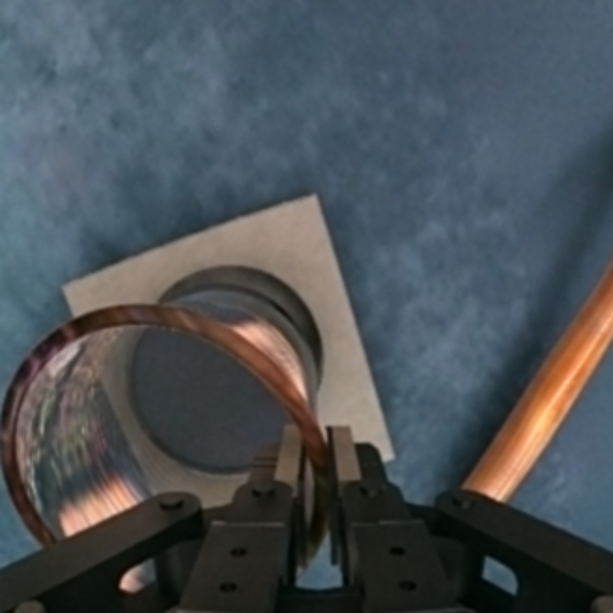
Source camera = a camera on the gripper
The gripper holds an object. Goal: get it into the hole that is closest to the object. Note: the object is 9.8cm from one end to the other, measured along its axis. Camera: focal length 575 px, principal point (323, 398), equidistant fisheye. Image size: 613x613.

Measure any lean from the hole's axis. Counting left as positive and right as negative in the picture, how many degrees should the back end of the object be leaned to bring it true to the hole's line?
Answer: -8°
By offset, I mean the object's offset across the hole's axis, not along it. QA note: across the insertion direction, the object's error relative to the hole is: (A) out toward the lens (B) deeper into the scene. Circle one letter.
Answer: B
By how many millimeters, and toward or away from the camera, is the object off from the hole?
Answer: 5.3 mm away from the camera.
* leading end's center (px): (220, 382)
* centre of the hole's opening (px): (230, 361)
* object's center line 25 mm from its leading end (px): (207, 400)
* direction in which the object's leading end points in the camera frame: [0.02, -0.29, 0.96]
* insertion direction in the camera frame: [-0.11, -0.33, 0.94]
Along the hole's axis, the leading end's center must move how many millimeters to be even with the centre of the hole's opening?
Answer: Hard to tell from this far: roughly 2 to 28 mm. A closer look would help.
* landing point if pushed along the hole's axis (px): (222, 371)
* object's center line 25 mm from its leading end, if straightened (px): (216, 403)
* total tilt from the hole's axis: 8 deg
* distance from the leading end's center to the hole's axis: 6.0 mm
